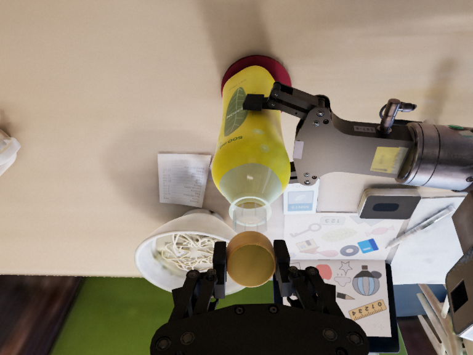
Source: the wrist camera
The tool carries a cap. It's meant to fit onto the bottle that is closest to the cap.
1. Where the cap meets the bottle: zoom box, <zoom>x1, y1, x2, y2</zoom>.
<zoom>180, 190, 290, 300</zoom>
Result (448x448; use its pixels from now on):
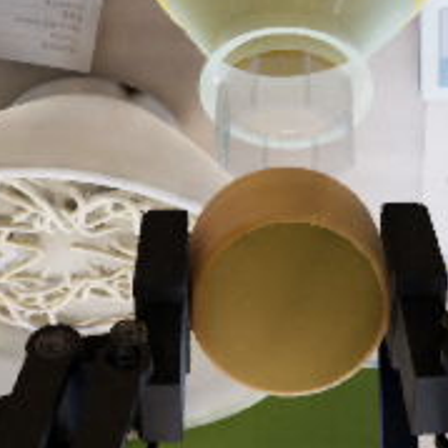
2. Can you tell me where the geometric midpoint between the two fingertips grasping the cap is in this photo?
[285, 261]
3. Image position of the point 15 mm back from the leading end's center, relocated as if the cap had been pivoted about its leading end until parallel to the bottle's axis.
[283, 341]
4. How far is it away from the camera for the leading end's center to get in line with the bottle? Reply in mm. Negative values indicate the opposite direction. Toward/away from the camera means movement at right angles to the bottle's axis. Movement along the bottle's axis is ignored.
-0.3
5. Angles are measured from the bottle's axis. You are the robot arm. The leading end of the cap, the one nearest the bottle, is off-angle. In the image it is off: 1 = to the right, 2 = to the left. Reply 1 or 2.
2
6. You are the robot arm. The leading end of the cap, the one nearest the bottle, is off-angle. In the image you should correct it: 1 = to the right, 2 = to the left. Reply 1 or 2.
1
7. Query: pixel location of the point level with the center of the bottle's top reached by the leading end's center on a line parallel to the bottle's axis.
[285, 152]
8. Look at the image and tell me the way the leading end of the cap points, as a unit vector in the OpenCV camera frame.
[-0.01, -0.21, 0.98]
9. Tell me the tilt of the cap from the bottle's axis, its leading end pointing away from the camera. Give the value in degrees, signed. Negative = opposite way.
+29
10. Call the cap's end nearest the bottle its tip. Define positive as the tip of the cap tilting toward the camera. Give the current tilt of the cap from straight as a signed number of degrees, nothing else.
-29
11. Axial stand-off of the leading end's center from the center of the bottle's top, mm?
21.4 mm
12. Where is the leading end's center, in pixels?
[284, 256]
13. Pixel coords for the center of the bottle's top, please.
[285, 150]
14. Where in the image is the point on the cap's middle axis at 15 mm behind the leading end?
[289, 303]
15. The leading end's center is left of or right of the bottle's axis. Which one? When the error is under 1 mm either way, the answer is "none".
none
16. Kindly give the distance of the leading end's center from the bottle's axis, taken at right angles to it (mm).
0.3 mm
